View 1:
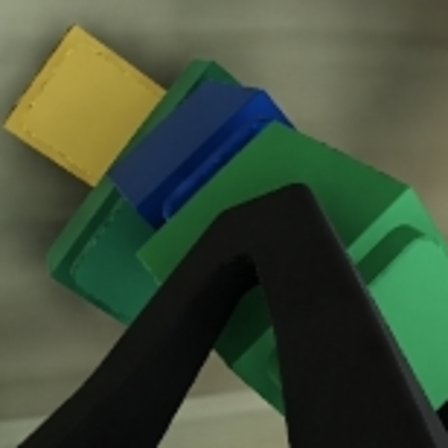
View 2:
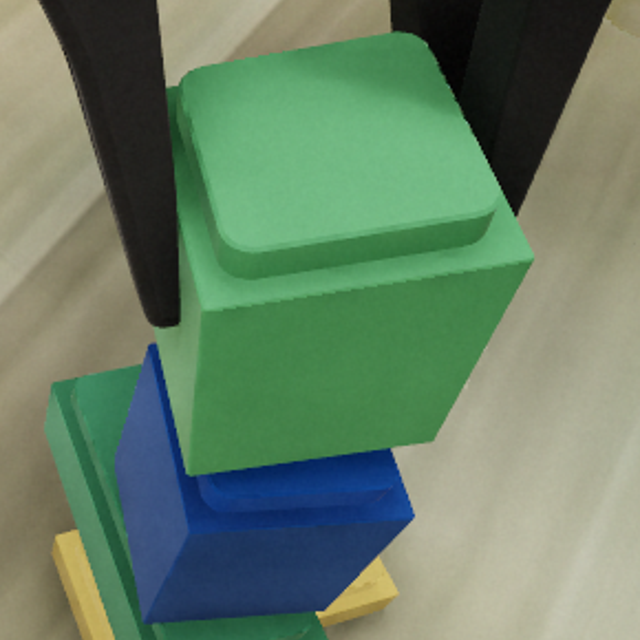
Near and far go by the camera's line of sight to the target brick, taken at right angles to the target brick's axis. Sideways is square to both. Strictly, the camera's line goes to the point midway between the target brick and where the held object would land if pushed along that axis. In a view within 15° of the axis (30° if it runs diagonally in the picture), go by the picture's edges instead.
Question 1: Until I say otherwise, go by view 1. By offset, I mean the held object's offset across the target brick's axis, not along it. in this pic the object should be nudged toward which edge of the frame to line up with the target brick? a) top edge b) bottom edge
a
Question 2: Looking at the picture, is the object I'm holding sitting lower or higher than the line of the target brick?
lower
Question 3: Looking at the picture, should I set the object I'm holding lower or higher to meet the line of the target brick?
higher
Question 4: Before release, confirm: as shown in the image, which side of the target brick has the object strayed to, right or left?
Left
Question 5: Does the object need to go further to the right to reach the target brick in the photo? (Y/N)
Y
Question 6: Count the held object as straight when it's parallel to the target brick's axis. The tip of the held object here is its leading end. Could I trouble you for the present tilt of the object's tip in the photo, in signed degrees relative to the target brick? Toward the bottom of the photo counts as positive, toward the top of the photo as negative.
-7°
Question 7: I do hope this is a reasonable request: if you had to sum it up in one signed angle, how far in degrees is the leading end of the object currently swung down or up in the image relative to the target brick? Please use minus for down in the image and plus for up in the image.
+7°
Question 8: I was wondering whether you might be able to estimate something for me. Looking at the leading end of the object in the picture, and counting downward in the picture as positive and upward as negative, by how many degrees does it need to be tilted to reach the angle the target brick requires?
+7°
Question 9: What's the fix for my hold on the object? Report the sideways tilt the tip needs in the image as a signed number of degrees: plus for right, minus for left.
7°
